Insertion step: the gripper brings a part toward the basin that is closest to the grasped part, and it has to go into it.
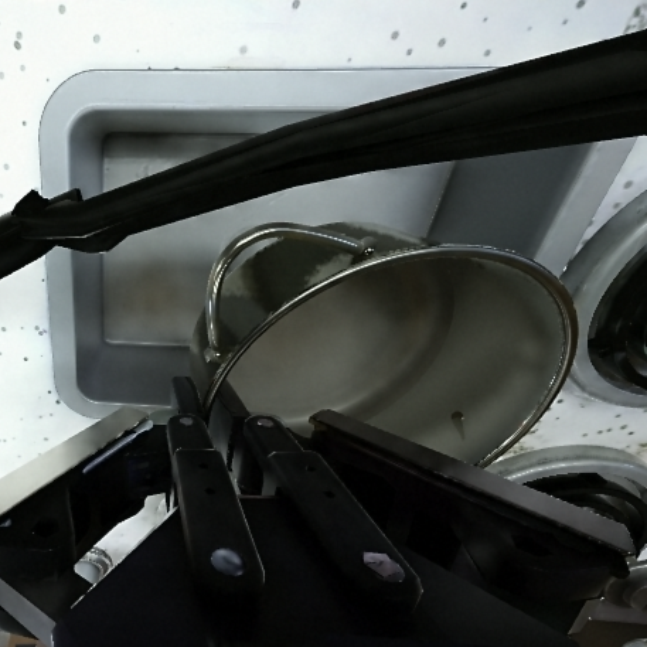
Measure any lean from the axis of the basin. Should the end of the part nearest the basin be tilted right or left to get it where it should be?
right

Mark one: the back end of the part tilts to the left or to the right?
right

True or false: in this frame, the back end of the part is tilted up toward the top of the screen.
False

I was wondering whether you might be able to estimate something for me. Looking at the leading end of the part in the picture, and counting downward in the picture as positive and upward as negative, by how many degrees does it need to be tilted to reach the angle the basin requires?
+4°

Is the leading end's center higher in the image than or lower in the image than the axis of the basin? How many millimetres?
lower, 18.3 mm

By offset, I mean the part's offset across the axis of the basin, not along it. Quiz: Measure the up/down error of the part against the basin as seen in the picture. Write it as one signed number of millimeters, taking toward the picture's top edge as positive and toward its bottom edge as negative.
-18.3 mm

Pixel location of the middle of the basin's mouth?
(285, 288)

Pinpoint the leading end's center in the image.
(302, 336)

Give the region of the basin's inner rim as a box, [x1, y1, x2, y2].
[65, 107, 618, 423]

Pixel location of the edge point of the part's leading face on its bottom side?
(277, 415)

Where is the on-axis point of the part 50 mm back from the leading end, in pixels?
(356, 398)

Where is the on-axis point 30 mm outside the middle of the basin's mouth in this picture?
(305, 309)

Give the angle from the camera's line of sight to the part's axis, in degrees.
40°

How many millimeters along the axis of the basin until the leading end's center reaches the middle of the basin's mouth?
19.4 mm

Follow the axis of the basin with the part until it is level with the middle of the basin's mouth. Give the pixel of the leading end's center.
(290, 320)
